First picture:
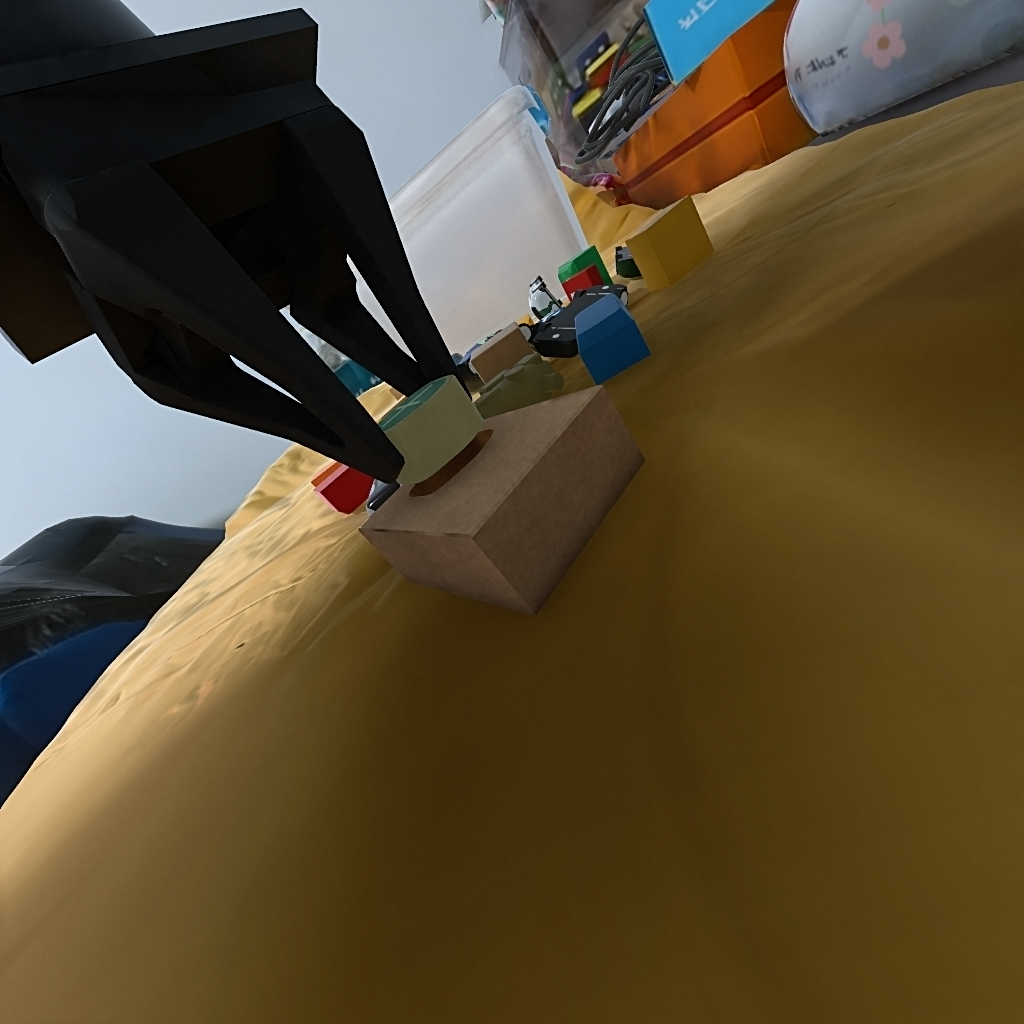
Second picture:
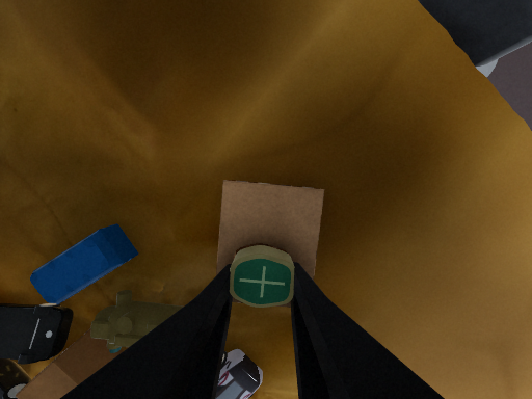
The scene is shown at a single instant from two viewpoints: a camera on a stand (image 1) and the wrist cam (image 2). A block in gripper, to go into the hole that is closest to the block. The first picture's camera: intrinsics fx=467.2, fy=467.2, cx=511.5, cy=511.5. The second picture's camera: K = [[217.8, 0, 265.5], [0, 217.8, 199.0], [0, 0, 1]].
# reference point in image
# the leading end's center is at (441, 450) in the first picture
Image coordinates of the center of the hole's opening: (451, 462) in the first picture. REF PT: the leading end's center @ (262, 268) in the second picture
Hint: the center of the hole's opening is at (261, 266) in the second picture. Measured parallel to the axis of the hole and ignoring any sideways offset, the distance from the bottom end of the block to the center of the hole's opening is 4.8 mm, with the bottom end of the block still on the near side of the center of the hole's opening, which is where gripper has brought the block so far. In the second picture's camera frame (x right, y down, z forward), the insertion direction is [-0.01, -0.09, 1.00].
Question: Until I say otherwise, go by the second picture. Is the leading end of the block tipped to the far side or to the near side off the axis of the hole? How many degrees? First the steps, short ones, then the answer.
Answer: If it were straight, the block would be seen about 23° from end-on
It's seen about 20° from end-on
Its tail end leans 23 - 20 = 3° to the near side, so its leading end points to the far side
Answer: Far side, 3 deg

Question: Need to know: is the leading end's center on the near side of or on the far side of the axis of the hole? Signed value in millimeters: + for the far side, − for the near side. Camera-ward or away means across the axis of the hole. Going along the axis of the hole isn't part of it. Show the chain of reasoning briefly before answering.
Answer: The second picture: leading end at (262, 268), hole at (261, 266)
The first picture: leading end at (441, 450), hole at (451, 462)
Let g be the gap along the axis, d the offset away from the second picture's camera, and s the offset to the right in the second picture
s ≈ 0.6 mm
In the second picture it looks 1.2 mm out along the axis: 0.38 g + 0.92 d - 0.01 s = 1.2
In the first picture it looks 4.4 mm out along the axis: 0.97 g + 0.22 d - 0.13 s = 4.4
Solving: g = 4.8 mm, d = -0.7 mm
Answer: -0.7
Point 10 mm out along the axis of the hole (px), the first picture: (430, 435)
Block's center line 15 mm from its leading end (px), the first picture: (410, 408)
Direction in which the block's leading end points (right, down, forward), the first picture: [0.51, 0.73, 0.45]
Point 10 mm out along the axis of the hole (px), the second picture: (261, 274)
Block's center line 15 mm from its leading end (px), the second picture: (262, 280)
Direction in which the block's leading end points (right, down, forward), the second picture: [-0.01, -0.03, 1.00]
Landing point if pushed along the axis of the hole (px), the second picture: (262, 265)
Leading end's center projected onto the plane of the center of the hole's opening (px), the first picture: (451, 463)
